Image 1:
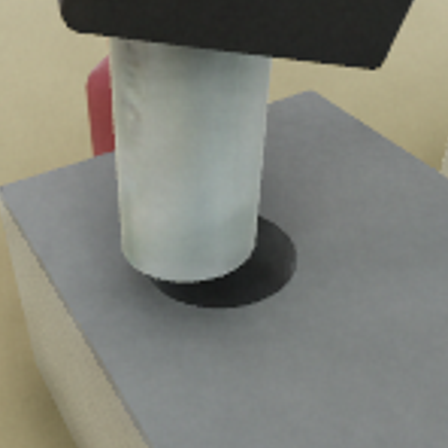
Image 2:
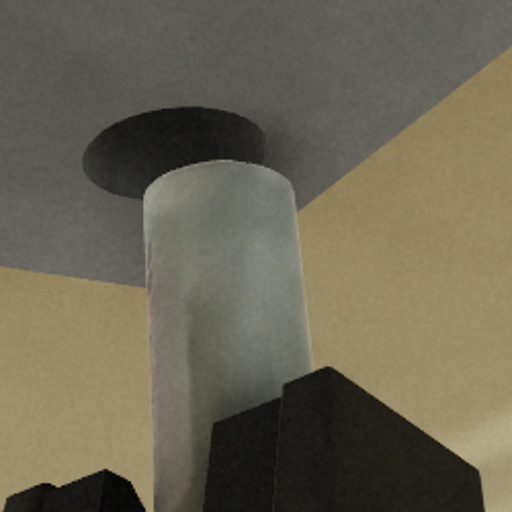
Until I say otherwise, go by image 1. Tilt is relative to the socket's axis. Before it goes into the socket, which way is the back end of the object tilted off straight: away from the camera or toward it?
The back end is tilted 3° away from the camera.
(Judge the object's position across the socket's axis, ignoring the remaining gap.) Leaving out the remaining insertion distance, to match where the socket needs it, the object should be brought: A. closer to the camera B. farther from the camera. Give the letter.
B
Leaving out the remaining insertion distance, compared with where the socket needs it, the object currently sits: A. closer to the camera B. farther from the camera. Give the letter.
A
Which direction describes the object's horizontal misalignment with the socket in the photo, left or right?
Left
